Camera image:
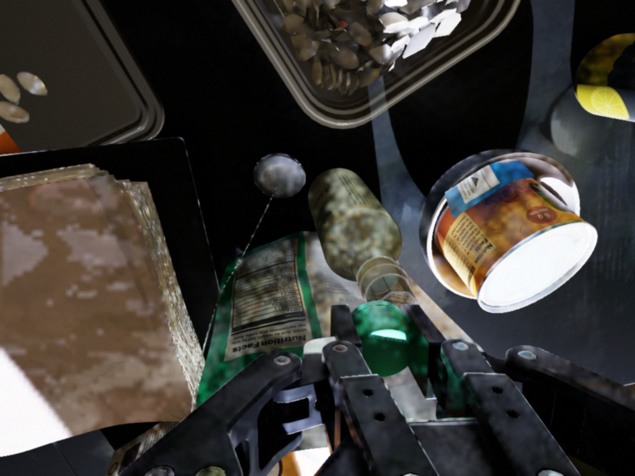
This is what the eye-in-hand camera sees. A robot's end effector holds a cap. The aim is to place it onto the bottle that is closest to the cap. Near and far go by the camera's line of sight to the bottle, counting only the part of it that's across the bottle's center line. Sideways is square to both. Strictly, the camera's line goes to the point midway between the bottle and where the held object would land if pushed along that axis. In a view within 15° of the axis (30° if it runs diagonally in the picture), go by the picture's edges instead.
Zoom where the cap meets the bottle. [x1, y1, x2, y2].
[300, 240, 470, 410]
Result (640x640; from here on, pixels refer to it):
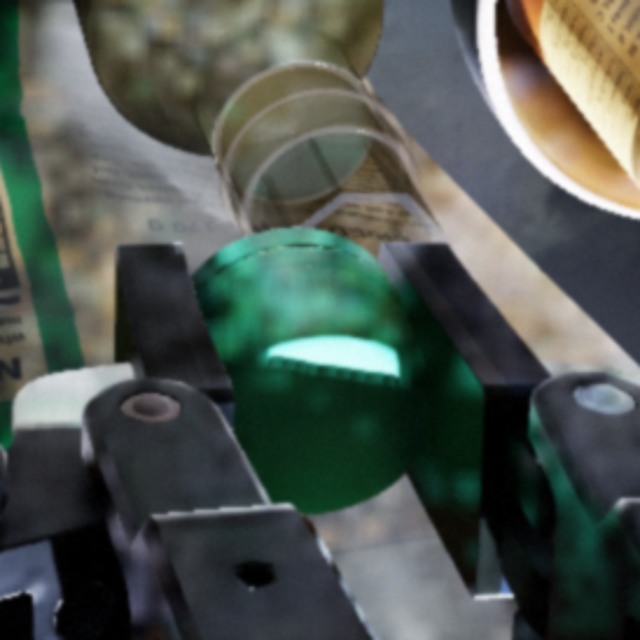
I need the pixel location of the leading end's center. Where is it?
(284, 319)
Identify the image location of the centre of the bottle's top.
(361, 261)
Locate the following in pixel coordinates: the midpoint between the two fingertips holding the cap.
(277, 322)
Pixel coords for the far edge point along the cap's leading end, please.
(322, 398)
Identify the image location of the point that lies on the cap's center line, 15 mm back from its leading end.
(310, 410)
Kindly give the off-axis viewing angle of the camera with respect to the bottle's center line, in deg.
40 degrees
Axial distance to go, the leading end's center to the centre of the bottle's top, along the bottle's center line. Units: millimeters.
11.6 mm
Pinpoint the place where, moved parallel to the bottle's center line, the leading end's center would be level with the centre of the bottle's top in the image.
(259, 259)
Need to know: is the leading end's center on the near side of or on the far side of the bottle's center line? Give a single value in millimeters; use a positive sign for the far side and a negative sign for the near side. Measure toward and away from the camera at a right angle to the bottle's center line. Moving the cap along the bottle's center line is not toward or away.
-6.5
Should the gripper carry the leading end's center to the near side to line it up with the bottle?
No
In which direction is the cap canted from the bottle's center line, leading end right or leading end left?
Right
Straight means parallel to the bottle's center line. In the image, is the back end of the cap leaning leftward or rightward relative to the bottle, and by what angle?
Leftward, 4°
